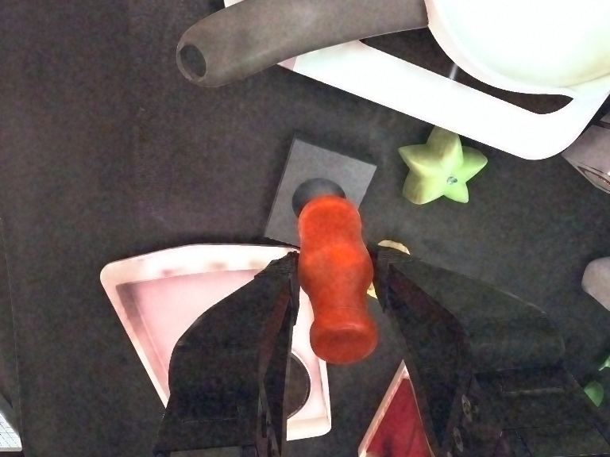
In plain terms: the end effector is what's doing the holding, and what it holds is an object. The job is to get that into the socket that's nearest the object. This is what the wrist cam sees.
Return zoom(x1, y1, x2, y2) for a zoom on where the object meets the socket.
zoom(190, 110, 480, 400)
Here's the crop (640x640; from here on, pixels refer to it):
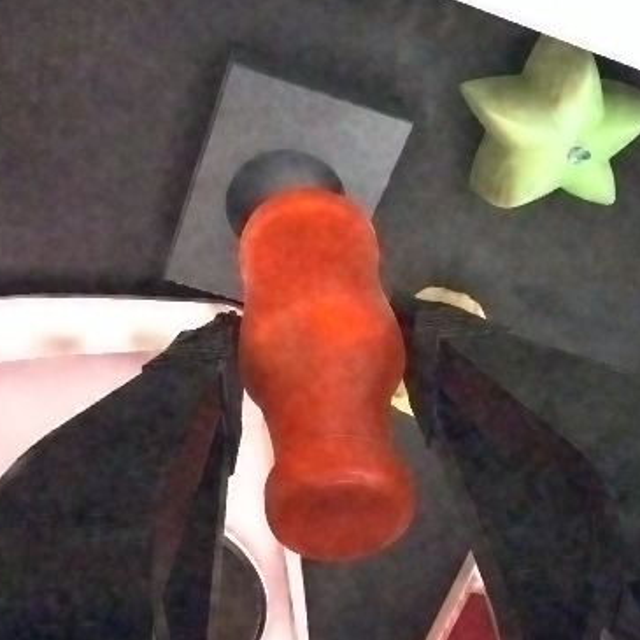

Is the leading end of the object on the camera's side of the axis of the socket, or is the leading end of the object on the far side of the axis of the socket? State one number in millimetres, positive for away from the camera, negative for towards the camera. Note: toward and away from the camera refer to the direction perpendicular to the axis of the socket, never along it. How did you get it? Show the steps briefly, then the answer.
Leading end at (307, 243), socket at (285, 205)
Gap along the axis ≈ 29.8 mm
Pushed straight in, it lands at (301, 191)
Its miss has a component of 12.8 px towards the camera
Scale that way ≈ 3.53 px/mm
Offset = 12.8 / 3.53 = 3.6 mm
=> -3.6

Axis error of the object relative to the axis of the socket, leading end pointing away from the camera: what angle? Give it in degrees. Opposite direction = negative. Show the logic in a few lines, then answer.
If it were straight, the object would be seen about 27° from end-on
It's seen about 31° from end-on
Its rear end leans 31 - 27 = 4° away from the camera, so its leading end points towards the camera
=> -4
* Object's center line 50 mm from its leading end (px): (327, 397)
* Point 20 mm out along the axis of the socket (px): (288, 240)
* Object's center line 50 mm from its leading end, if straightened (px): (323, 382)
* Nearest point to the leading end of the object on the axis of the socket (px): (289, 259)
